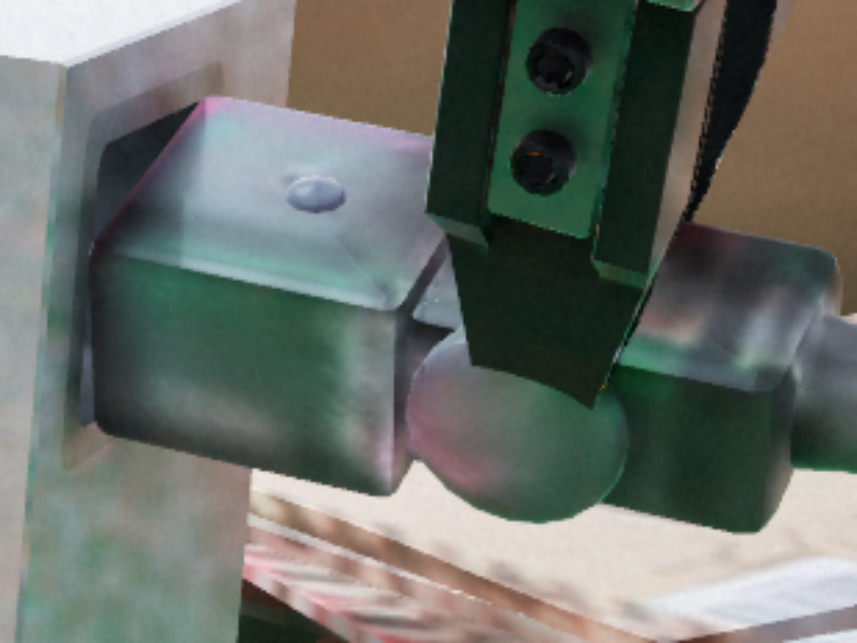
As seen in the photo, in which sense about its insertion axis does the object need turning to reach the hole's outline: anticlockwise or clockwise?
clockwise

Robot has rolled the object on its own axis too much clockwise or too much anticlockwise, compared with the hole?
anticlockwise

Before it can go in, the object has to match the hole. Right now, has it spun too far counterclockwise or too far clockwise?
counterclockwise

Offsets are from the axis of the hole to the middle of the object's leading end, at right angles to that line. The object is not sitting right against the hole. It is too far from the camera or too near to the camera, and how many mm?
Too near to the camera, by 5 mm.

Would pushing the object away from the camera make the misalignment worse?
No

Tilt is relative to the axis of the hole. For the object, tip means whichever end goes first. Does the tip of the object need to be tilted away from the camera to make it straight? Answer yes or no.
no

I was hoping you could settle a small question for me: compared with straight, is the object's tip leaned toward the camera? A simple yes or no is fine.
No

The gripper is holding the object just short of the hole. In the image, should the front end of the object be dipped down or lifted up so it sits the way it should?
down

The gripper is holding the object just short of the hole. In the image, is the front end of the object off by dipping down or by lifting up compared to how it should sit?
up
